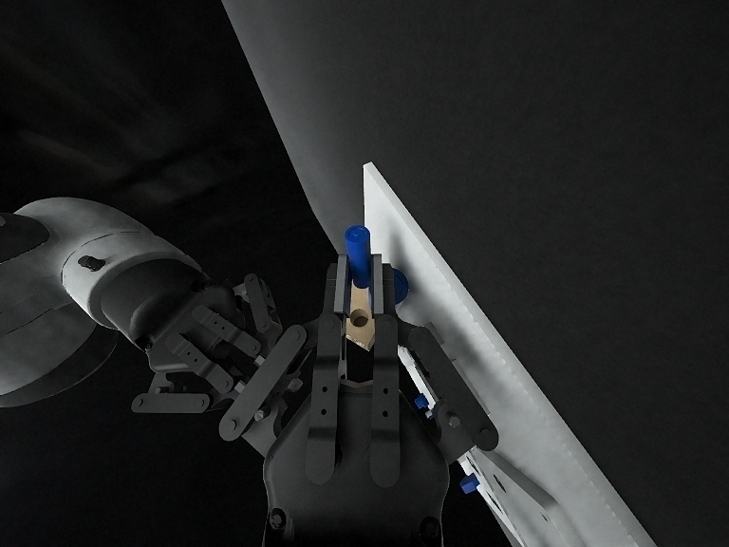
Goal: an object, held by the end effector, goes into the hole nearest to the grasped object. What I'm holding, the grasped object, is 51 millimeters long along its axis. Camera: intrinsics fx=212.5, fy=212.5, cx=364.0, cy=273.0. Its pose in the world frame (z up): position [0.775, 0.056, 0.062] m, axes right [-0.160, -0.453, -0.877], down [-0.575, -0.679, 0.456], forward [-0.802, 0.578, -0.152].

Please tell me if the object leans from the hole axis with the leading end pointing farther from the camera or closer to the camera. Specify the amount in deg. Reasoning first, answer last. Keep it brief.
Leading end at [362, 281]
50 mm back along its center line: [357, 233]
If it were straight, that would be at [354, 243]
The difference has a component of 10.0 px farther from the camera
At about 1.51 px/mm, that's 10.0 / 1.51 = 6.6 mm
Its tail end leans asin(6.6 / 50) = 8° that way, so its leading end points closer to the camera
Answer: 8 deg closer
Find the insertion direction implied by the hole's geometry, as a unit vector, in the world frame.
[-0.98, 0.19, 0.00]
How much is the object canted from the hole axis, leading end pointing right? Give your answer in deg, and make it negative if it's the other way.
-3
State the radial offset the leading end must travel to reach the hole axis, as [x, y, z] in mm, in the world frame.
[-0.5, -2.6, 12.3]
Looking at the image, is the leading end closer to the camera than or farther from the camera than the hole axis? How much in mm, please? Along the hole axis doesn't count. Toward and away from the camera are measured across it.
5.3 mm farther
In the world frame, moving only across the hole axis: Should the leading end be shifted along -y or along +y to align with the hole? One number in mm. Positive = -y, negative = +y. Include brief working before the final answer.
Move right ≈ -11.4 mm, along [-0.04, -0.22, -0.97]
Move farther from the camera ≈ -5.3 mm, along [0.18, 0.96, -0.22]
y: -11.4 × -0.22 + -5.3 × 0.96 = -2.6 mm
Answer: +2.6
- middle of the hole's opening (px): [359, 317]
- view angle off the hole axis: 15 deg
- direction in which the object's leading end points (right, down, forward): [0.05, 0.56, 0.83]
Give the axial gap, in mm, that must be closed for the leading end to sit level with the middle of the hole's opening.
Hard to tell at this size: probably 73 to 97 mm. A closer look would help.
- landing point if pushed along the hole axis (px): [368, 310]
